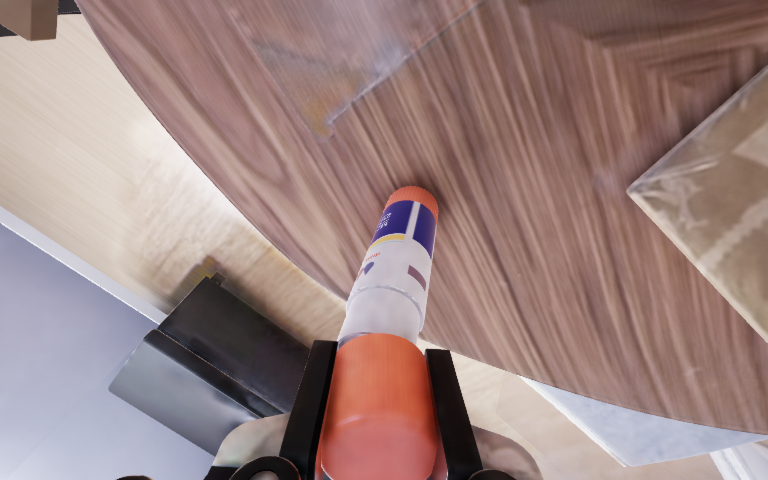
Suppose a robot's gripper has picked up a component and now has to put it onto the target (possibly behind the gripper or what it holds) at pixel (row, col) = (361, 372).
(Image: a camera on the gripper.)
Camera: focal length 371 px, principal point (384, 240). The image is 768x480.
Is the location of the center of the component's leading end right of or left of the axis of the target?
right

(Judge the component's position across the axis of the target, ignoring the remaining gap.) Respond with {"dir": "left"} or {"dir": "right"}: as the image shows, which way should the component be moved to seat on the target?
{"dir": "left"}
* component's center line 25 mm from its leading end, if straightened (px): (357, 463)
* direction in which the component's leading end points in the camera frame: [-0.01, -0.42, 0.91]

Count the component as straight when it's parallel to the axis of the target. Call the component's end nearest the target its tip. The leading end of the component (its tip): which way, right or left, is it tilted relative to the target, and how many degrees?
Left, 10°
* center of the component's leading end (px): (379, 371)
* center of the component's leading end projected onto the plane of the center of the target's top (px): (382, 357)
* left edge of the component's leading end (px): (330, 364)

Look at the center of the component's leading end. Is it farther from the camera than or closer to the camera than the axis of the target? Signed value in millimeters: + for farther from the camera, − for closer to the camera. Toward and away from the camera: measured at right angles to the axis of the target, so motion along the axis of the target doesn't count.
-2.8

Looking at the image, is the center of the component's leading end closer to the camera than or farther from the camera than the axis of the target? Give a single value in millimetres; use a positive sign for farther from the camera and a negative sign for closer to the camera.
-2.8

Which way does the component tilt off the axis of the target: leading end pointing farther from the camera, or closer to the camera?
farther
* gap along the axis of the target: 4.7 mm
